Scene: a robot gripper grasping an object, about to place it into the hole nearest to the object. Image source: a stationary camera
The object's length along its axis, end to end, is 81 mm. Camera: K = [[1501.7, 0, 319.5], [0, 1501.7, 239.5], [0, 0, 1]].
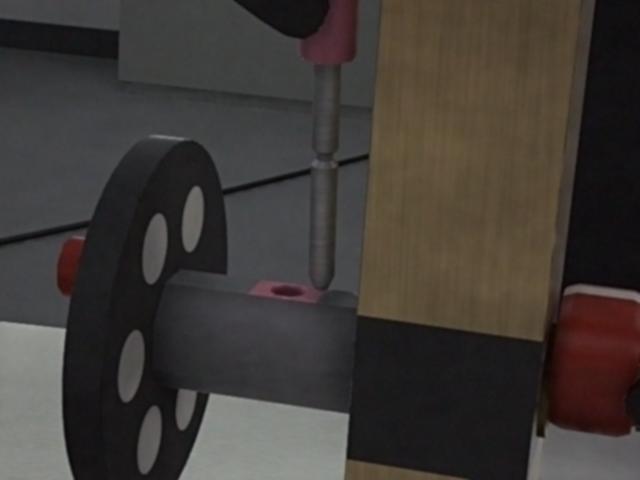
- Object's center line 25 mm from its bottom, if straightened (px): [328, 183]
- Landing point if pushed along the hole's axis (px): [320, 298]
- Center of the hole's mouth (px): [287, 291]

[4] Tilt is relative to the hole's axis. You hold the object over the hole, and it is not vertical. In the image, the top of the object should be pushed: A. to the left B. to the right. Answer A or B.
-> B

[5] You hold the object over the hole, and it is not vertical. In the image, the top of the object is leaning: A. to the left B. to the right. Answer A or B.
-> A

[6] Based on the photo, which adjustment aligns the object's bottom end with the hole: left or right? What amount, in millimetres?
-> 7.6 mm left

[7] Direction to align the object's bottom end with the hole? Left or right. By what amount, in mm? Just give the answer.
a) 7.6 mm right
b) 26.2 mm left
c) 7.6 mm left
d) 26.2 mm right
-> c
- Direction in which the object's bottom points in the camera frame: [-0.03, 0.91, 0.41]
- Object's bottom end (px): [321, 288]

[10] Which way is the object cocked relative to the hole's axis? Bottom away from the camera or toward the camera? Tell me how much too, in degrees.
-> 7.1° away

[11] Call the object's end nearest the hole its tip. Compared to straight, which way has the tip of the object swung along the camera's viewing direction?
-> Away from the camera

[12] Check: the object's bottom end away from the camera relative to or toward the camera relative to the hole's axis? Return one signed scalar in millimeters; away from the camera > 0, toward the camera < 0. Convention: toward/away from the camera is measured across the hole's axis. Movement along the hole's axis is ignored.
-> -3.6
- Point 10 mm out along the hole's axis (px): [290, 250]
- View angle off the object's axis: 64.2°
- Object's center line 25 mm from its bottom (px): [324, 187]
